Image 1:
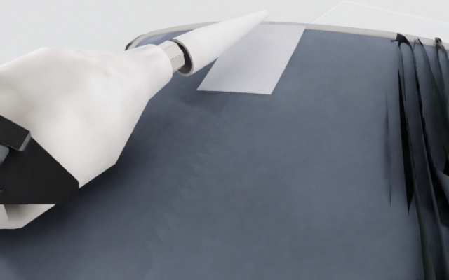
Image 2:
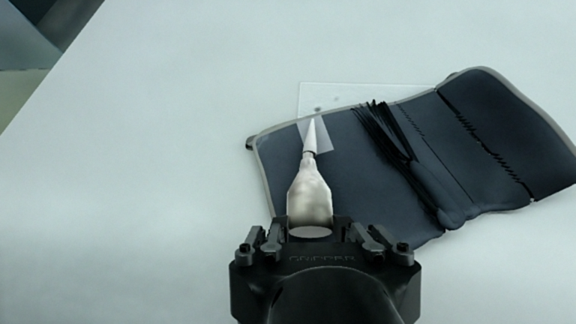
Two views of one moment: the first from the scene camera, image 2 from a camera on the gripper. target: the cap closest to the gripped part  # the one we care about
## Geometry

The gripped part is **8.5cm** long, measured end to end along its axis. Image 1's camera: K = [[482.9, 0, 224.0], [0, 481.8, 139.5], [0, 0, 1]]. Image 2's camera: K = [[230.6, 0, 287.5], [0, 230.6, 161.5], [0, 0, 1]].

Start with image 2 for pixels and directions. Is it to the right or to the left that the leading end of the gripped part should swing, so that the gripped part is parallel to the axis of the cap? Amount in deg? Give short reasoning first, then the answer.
Leading end at (307,154)
50 mm back along its center line: (309,196)
If it were straight, that would be at (303,196)
The difference has a component of 5.4 px to the right
At about 1.01 px/mm, that's 5.4 / 1.01 = 5.3 mm
Its back end leans asin(5.3 / 50) = 6° that way, so its leading end points to the left
Final answer: right, 6°
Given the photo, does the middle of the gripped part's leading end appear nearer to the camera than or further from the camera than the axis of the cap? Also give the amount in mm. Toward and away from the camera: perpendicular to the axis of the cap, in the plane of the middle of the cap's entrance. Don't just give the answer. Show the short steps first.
Image 2: leading end at (307,154), cap at (309,154)
Image 1: leading end at (173,54), cap at (179,58)
Let g be the gap along the axis, d the offset away from image 2's camera, and s the offset to the right in image 2
s ≈ -1.8 mm
In image 2 it looks 0.5 mm out along the axis: 0.84 g + 0.54 d = 0.5
In image 1 it looks -2.1 mm across the axis (down is positive): 0.84 d + 0.55 s = -2.1
Solving: g = 1.4 mm, d = -1.3 mm
Final answer: nearer, 1.3 mm
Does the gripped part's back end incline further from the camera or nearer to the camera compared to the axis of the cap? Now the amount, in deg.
nearer, 2°
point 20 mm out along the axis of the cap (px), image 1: (138,79)
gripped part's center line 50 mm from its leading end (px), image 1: (67,114)
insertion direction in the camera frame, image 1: [0.70, -0.47, 0.53]
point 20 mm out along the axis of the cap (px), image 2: (307,170)
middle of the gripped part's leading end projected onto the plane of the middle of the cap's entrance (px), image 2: (307,153)
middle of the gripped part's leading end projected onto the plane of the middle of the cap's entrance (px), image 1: (176,53)
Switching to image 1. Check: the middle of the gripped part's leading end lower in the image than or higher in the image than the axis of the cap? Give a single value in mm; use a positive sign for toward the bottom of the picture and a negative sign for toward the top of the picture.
-2.1
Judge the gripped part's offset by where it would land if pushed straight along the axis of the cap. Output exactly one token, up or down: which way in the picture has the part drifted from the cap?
up
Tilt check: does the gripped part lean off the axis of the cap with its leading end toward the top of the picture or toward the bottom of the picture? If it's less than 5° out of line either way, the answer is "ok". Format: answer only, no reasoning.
ok
